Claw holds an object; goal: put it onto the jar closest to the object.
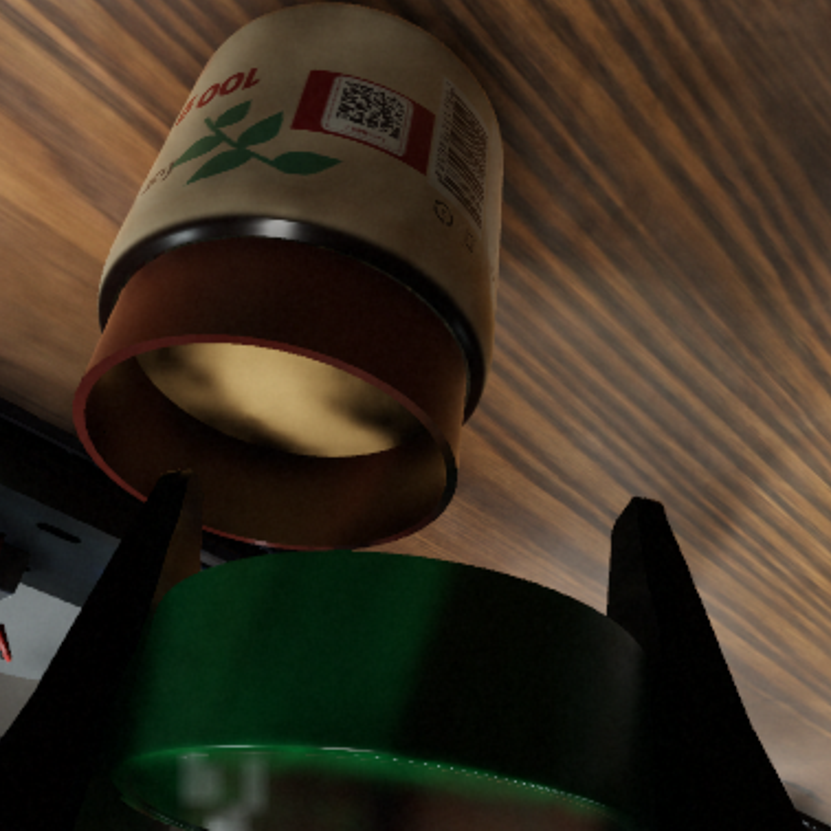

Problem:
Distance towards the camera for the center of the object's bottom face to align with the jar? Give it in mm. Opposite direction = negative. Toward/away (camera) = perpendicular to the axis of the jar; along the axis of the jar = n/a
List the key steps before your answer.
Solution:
Leading end at (399, 665), jar at (267, 462)
Gap along the axis ≈ 27.2 mm
Pushed straight on, it lands at (421, 496)
Its miss has a component of 5.3 px farther from the camera
Scale that way ≈ 3.29 px/mm
Offset = 5.3 / 3.29 = 1.6 mm
=> +1.6
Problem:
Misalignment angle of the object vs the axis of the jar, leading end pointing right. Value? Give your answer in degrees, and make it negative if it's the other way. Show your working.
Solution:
Leading end at (399, 665)
20 mm back along its center line: (380, 824)
If it were straight, that would be at (379, 824)
The difference has a component of 0.8 px right
At about 8.04 px/mm, that's 0.8 / 8.04 = 0.1 mm
Its rear end leans asin(0.1 / 20) = 0° that way
=> 0
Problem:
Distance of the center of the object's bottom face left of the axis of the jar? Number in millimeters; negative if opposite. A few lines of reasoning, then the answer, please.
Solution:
Leading end at (399, 665), jar at (267, 462)
Gap along the axis ≈ 27.2 mm
Pushed straight on, it lands at (421, 496)
Its miss has a component of 157.4 px right
Scale that way ≈ 6.4 px/mm
Offset = 157.4 / 6.4 = 24.6 mm
=> -24.6
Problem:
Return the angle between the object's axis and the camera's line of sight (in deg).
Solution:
70°
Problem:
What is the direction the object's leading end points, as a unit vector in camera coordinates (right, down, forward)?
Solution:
[0.10, -0.78, 0.62]
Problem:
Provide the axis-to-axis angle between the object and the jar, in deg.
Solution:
1°
